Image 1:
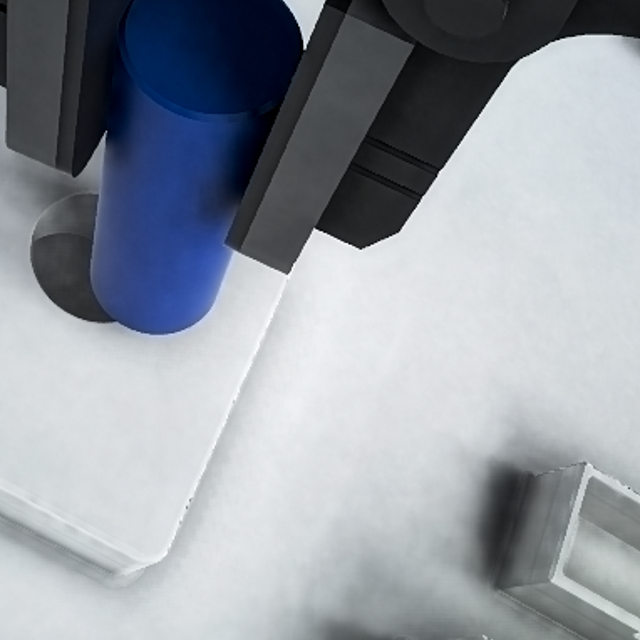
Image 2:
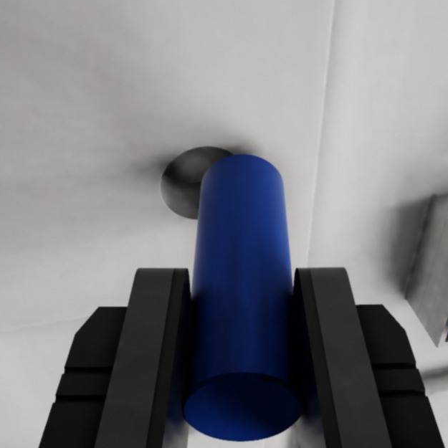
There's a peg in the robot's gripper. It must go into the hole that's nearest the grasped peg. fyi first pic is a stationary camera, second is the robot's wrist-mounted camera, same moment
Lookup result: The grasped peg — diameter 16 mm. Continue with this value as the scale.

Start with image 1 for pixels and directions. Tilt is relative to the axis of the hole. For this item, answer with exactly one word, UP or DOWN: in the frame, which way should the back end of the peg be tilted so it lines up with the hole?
DOWN
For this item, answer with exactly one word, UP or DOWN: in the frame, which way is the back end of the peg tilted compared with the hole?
UP
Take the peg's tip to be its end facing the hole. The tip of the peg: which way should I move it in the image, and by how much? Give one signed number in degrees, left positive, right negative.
13°
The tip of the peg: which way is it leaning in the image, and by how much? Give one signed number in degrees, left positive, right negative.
-13°
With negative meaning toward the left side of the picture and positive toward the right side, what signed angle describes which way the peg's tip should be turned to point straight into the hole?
-13°
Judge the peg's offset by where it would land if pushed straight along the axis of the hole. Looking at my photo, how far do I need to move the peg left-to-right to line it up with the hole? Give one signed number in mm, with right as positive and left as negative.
-7 mm
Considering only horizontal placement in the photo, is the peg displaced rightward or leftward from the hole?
It's displaced rightward.
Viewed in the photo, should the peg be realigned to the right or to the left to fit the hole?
Left
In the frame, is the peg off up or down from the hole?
down
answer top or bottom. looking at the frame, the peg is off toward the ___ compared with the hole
bottom
